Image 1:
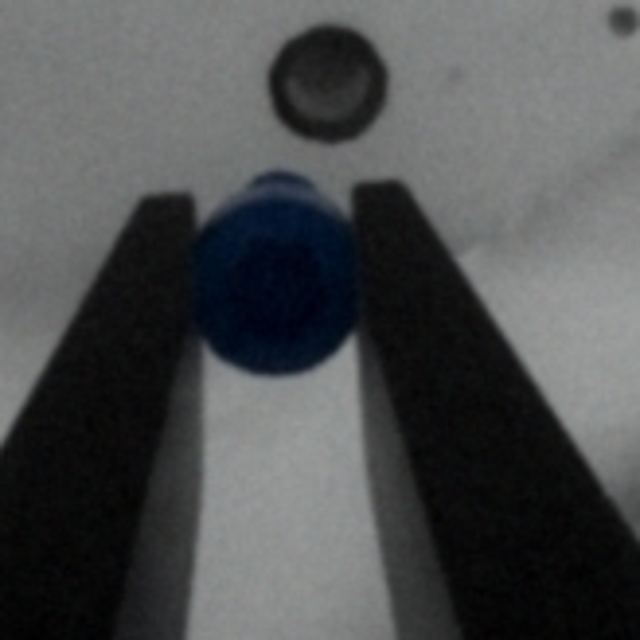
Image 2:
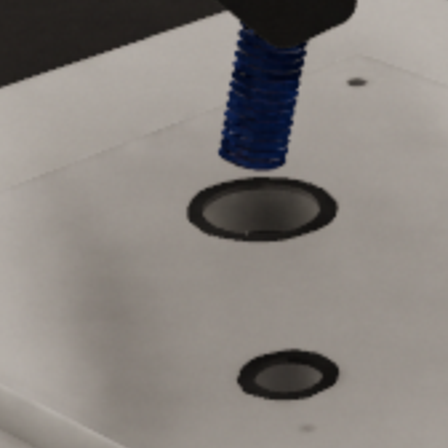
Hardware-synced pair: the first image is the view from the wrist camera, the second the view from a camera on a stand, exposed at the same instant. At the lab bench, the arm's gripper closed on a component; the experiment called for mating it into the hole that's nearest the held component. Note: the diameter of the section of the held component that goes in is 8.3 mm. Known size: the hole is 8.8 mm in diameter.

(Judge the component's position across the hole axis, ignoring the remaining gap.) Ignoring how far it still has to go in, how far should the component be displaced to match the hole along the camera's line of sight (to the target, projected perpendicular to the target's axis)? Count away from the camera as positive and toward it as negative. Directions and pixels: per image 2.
-5.6 mm
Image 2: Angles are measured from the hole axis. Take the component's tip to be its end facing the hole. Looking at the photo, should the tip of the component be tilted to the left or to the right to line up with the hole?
To the right.
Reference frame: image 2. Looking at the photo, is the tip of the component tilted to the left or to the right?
To the left.
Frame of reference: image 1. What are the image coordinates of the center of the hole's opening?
(328, 85)
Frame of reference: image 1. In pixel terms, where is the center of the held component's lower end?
(279, 216)
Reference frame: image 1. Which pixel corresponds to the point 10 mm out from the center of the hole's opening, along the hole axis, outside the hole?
(333, 119)
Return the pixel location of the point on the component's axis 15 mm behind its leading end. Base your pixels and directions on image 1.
(278, 249)
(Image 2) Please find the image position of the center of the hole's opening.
(288, 374)
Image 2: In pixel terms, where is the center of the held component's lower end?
(251, 158)
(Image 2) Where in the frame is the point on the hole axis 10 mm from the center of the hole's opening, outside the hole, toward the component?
(283, 307)
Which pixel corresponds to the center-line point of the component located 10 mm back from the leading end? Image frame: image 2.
(266, 84)
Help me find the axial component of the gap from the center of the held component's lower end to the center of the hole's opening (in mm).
28.2
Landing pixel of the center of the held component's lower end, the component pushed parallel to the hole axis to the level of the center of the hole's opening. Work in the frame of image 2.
(267, 354)
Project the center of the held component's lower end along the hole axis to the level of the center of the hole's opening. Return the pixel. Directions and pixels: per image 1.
(273, 103)
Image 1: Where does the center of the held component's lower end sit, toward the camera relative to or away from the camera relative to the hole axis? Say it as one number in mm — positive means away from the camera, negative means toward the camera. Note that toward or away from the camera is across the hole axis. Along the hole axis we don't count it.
1.4
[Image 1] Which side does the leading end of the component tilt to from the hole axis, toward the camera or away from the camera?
away
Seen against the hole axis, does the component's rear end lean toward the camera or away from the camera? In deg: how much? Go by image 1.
14 degrees toward
